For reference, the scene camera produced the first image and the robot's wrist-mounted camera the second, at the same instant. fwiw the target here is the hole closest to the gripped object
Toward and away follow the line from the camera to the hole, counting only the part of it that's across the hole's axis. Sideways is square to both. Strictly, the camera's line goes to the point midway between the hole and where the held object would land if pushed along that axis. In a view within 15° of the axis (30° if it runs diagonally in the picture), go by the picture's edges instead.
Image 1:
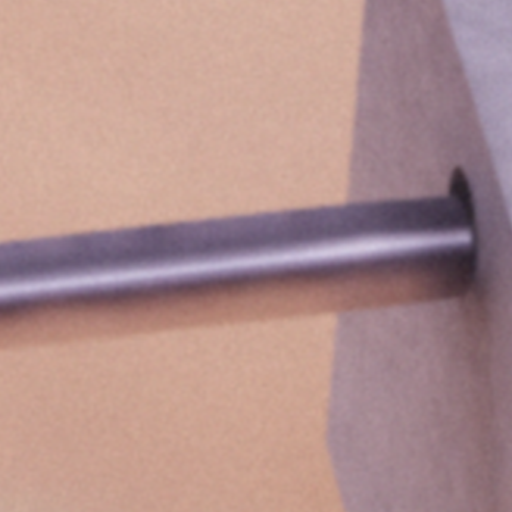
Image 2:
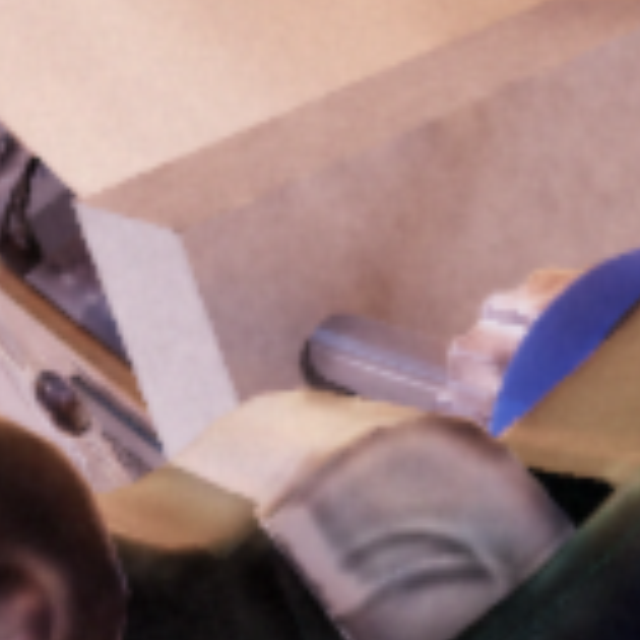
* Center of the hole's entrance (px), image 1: (463, 224)
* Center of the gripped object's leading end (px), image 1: (457, 246)
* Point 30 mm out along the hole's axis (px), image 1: (70, 268)
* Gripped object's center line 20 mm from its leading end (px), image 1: (201, 272)
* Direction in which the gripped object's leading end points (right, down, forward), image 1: [0.96, -0.10, 0.26]
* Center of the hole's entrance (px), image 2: (337, 360)
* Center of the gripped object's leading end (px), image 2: (342, 347)
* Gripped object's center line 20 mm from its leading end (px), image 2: (412, 372)
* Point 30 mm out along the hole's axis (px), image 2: (473, 408)
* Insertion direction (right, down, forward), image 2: [-0.45, 0.01, 0.89]
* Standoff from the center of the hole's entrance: 0.7 mm
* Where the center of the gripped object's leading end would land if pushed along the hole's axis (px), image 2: (339, 346)
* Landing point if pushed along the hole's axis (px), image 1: (467, 245)
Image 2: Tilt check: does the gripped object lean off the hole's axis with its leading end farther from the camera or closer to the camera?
Farther
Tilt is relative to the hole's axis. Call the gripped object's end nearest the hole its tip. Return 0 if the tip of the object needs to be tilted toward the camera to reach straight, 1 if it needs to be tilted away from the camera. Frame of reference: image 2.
0
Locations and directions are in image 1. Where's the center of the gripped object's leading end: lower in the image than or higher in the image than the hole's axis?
Lower
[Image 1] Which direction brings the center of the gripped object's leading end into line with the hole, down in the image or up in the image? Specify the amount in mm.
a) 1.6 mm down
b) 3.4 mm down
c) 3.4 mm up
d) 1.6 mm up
d
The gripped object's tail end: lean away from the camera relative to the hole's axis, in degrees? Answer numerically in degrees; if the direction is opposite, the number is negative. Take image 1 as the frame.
-6
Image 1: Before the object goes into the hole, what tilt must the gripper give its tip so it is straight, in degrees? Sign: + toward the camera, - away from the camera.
+6°
